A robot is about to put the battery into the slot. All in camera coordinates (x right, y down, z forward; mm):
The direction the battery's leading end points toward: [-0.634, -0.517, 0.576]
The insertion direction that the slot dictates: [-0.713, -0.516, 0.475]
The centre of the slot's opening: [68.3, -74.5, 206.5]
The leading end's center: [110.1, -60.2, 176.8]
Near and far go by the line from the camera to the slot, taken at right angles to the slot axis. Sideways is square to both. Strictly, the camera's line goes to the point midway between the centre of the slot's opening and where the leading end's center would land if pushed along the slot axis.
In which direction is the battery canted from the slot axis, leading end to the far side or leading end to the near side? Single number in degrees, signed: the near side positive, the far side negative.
-7
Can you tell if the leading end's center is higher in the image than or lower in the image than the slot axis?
higher
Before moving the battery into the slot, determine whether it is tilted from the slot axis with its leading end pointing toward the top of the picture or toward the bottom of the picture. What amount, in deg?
down, 1 degree
